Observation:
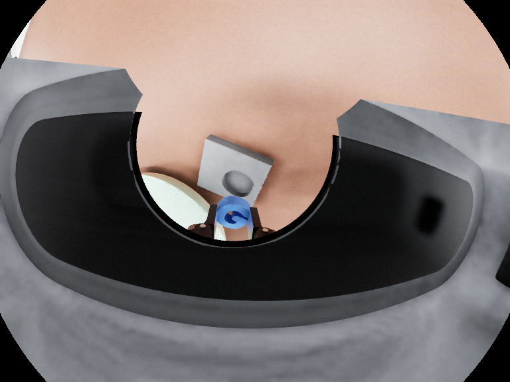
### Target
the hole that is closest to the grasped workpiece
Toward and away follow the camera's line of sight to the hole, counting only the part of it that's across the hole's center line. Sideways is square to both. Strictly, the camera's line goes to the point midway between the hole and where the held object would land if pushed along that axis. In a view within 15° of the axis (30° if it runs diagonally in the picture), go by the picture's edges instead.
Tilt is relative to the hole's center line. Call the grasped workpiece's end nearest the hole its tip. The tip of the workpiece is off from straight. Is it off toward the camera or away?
away
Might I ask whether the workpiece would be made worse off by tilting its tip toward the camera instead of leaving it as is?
No
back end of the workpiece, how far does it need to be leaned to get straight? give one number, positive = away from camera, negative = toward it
+9°
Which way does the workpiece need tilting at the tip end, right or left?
Right
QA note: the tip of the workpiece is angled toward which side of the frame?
Left
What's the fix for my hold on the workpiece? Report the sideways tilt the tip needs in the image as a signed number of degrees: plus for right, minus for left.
16°
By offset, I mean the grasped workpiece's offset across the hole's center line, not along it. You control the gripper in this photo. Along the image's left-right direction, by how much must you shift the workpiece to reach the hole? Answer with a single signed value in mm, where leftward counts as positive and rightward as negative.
+7.4 mm
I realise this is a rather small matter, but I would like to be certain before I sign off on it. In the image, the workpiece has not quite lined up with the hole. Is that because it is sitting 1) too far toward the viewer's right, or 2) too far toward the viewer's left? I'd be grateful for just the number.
1
